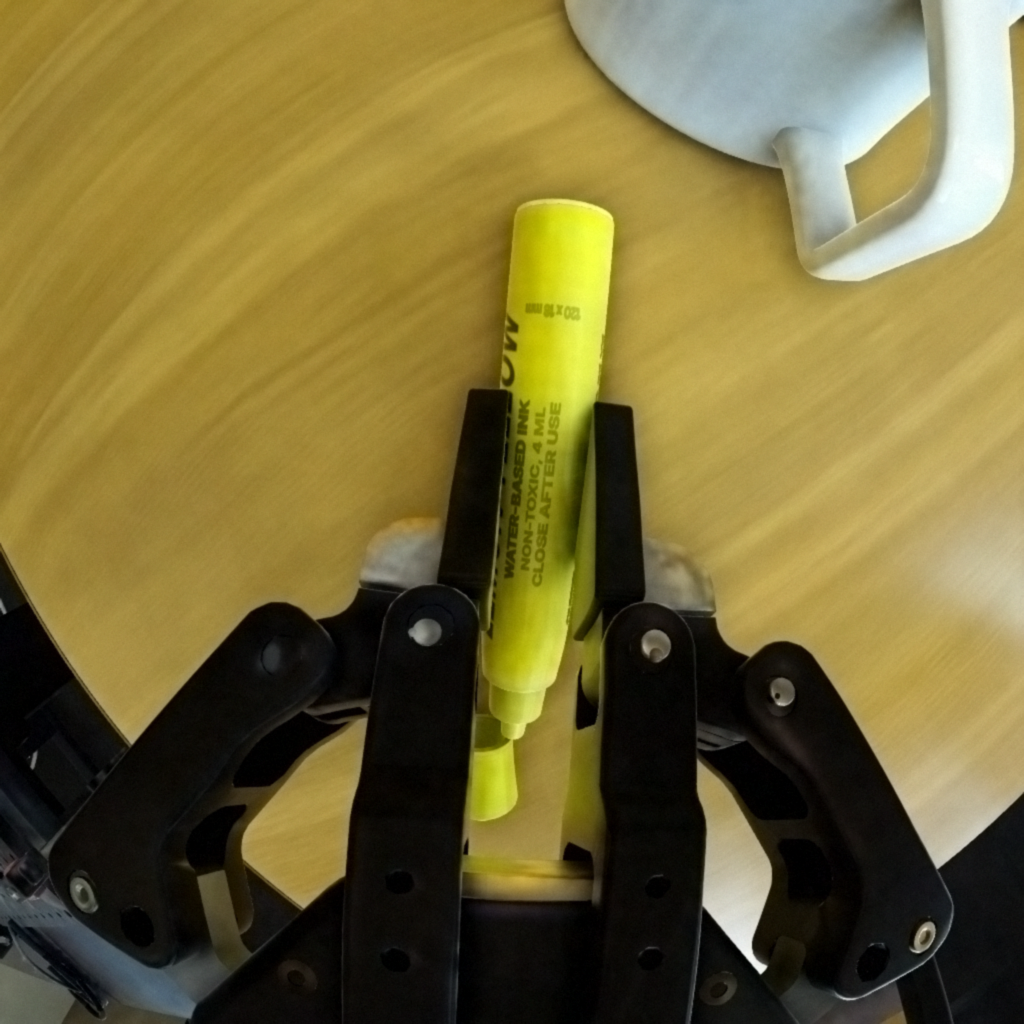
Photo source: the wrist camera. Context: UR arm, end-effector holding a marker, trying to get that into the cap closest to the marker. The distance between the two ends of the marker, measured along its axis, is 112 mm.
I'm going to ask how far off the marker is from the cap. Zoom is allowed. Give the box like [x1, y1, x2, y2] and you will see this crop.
[420, 650, 600, 830]
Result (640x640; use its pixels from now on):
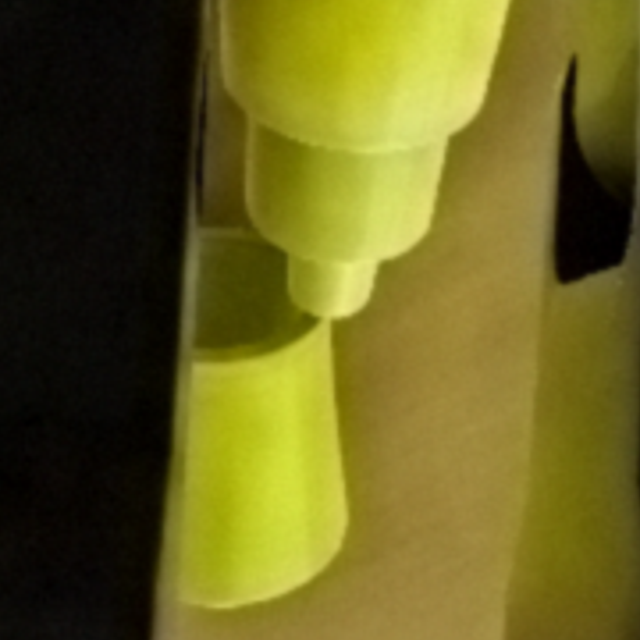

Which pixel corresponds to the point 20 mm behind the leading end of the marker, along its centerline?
(354, 66)

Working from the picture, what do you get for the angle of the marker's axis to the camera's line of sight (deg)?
50°

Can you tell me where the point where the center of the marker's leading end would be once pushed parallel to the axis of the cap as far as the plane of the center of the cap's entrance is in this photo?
(325, 322)

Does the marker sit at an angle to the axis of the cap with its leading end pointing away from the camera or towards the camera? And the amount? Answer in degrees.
Away, 2°

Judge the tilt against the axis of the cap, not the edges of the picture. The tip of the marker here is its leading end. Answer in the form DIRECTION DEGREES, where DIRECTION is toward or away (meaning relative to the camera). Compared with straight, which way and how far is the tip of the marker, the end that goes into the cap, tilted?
away 2

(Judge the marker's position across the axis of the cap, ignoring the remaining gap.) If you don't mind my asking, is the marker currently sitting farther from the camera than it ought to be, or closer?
closer

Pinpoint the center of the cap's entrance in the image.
(214, 290)

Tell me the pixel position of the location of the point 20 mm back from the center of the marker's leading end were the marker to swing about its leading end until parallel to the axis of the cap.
(330, 59)

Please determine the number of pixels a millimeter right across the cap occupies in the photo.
14.8

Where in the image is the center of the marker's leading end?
(325, 316)

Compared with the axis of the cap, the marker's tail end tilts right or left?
Right

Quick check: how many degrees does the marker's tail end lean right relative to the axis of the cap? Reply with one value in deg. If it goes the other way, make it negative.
4

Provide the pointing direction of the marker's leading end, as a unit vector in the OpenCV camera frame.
[-0.09, 0.96, 0.26]

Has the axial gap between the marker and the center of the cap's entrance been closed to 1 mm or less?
Yes
